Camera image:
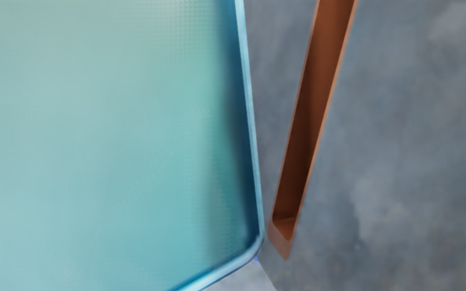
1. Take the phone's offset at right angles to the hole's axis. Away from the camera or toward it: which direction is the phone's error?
Toward the camera.
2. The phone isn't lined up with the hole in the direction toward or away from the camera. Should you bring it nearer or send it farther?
Farther
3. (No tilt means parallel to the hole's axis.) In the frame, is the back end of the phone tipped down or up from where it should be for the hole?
down
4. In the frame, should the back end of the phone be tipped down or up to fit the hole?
up
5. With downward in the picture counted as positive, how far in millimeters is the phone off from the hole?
+2 mm
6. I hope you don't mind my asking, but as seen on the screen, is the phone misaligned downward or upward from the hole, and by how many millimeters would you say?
Downward, 2 mm
